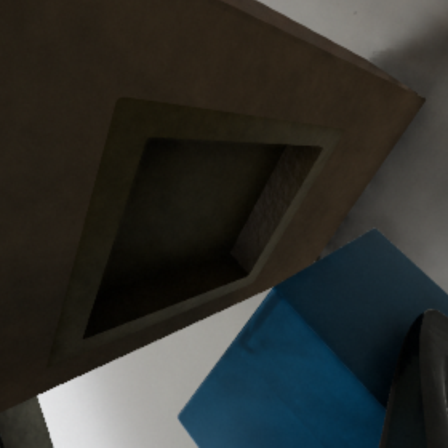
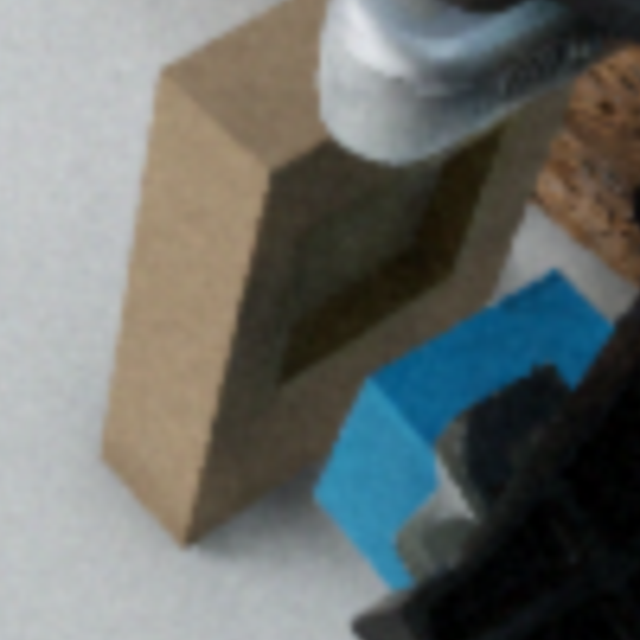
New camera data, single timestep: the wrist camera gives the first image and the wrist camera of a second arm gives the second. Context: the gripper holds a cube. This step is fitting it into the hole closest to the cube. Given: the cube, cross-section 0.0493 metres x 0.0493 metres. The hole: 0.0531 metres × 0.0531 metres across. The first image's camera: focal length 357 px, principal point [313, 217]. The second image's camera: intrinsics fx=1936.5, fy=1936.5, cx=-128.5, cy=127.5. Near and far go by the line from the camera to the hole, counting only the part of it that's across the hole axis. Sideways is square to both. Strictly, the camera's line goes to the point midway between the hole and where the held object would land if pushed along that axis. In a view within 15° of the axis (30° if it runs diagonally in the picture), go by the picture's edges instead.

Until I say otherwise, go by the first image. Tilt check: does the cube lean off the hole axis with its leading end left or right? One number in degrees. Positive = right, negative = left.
0

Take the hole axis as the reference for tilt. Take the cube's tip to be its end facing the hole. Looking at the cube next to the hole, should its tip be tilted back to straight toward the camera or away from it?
Its tip should be tilted back away from the camera.

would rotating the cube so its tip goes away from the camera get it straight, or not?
yes

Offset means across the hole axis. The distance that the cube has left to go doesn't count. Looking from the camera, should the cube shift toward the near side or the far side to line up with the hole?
Near side

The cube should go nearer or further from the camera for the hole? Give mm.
Nearer, 12.9 mm.
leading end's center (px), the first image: [284, 312]
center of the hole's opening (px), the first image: [216, 232]
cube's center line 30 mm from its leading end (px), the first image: [369, 405]
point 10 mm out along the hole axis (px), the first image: [241, 259]
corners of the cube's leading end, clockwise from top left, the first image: [272, 285], [375, 226], [290, 325], [174, 417]
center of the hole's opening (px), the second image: [387, 259]
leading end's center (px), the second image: [430, 383]
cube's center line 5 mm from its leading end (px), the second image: [447, 402]
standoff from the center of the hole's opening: 23.8 mm
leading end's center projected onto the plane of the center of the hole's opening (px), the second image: [348, 305]
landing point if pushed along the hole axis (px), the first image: [230, 250]
